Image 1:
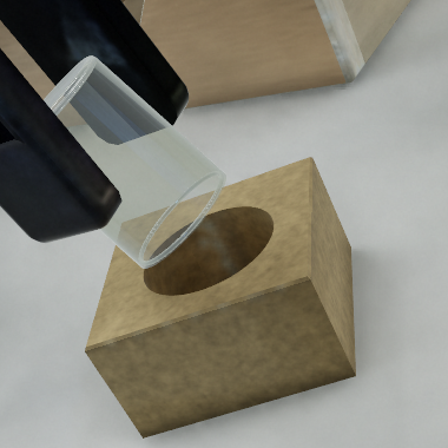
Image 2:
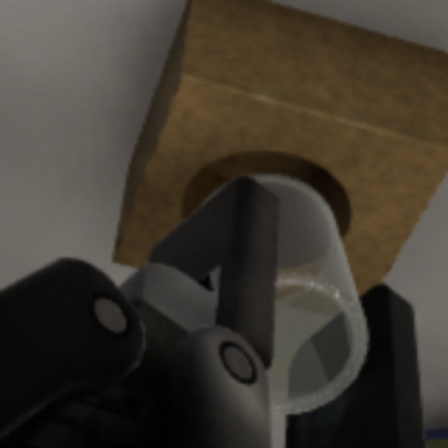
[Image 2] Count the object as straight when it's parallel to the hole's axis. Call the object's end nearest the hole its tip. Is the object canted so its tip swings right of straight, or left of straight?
Left

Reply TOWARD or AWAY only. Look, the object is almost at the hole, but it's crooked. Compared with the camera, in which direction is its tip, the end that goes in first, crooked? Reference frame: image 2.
AWAY

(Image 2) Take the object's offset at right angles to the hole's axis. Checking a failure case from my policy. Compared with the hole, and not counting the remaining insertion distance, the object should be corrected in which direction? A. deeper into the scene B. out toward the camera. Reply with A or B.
A

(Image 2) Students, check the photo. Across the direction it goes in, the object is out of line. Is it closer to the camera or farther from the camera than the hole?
Closer
